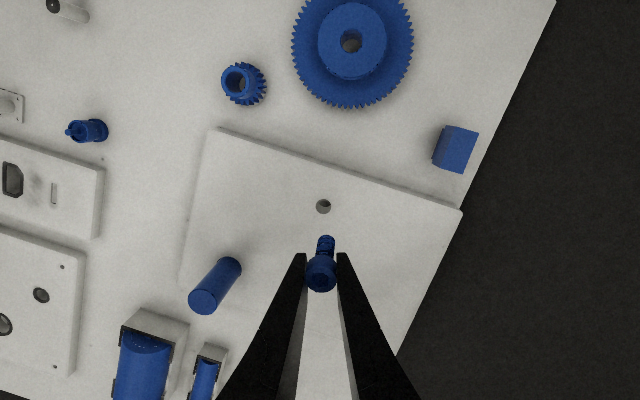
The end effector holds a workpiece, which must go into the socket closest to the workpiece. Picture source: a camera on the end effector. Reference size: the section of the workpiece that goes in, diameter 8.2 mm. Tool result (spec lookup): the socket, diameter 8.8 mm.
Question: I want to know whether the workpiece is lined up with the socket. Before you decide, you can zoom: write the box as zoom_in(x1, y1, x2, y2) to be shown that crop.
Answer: zoom_in(250, 150, 380, 280)
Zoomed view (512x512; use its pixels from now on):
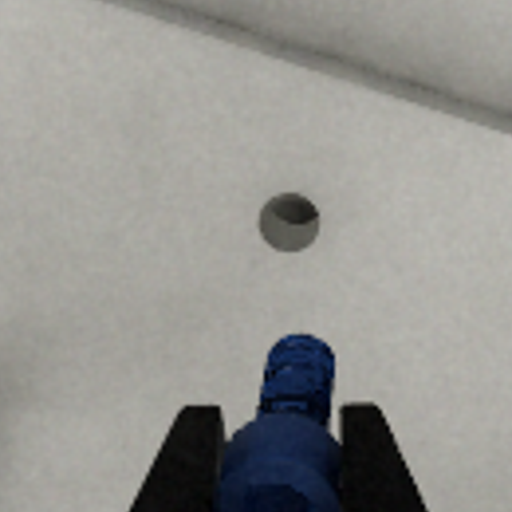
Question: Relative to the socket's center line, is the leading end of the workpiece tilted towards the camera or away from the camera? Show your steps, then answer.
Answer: Leading end at [301, 360]
20 mm back along its center line: [286, 458]
If it were straight, that would be at [286, 436]
The difference has a component of 22.3 px away from the camera
At about 8.72 px/mm, that's 22.3 / 8.72 = 2.6 mm
Its back end leans asin(2.6 / 20) = 7° that way, so its leading end points towards the camera
So: towards
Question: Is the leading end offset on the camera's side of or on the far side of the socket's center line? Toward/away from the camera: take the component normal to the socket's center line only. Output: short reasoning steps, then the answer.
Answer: Leading end at [301, 360], socket at [289, 223]
Gap along the axis ≈ 35.7 mm
Pushed straight in, it lands at [319, 264]
Its miss has a component of 32.8 px away from the camera
Scale that way ≈ 6.48 px/mm
Offset = 32.8 / 6.48 = 5.1 mm
So: far side
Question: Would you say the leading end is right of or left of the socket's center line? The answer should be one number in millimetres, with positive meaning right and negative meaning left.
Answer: 5.7
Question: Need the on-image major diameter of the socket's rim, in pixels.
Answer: 61
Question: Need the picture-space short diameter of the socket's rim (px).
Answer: 58
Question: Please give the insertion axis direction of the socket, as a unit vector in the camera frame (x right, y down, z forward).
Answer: [0.10, -0.27, 0.96]
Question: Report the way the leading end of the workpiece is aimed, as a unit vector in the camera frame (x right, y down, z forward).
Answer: [0.10, -0.39, 0.92]
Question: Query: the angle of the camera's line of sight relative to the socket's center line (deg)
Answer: 17
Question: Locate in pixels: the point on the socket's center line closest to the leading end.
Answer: [263, 310]
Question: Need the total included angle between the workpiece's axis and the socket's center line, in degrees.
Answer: 7
